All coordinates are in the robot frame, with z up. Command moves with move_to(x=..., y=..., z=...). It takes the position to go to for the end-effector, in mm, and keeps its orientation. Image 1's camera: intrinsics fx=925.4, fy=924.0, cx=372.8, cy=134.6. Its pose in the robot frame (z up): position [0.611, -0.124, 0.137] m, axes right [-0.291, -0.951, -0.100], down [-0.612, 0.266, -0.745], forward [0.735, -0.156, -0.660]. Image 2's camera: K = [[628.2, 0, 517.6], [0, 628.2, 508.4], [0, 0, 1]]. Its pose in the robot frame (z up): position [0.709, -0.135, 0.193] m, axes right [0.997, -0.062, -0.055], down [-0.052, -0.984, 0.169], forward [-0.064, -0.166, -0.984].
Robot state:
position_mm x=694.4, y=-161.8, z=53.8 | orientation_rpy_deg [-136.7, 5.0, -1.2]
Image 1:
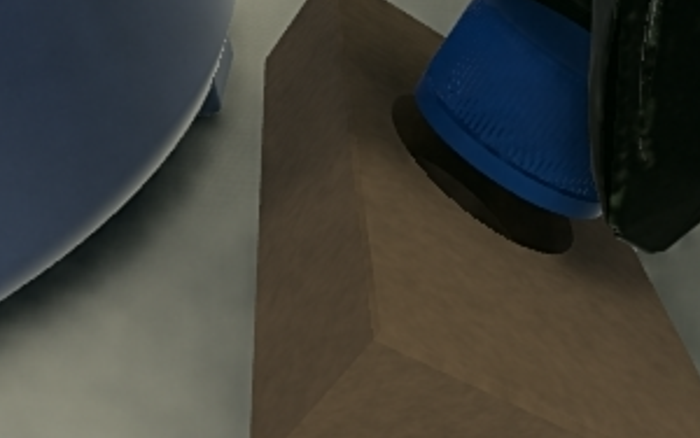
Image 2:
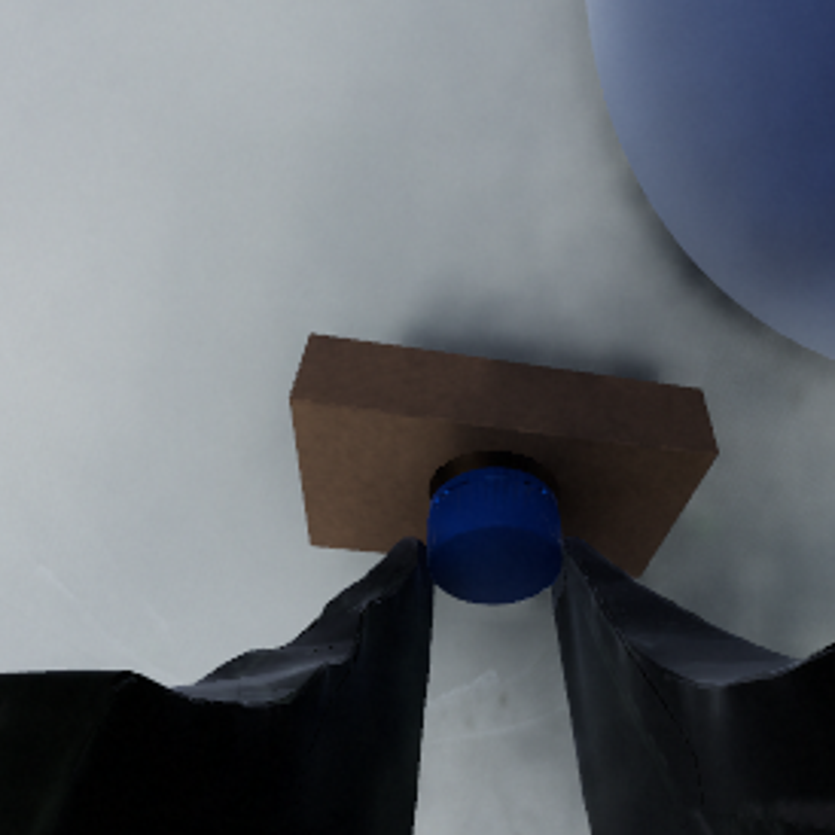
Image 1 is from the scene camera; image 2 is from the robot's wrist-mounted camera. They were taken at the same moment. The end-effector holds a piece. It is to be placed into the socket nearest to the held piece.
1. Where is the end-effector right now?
x=694.4, y=-161.8, z=53.8
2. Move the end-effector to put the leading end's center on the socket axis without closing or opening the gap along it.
move_to(x=694.5, y=-161.4, z=54.2)
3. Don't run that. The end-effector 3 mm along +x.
move_to(x=697.4, y=-161.8, z=53.8)
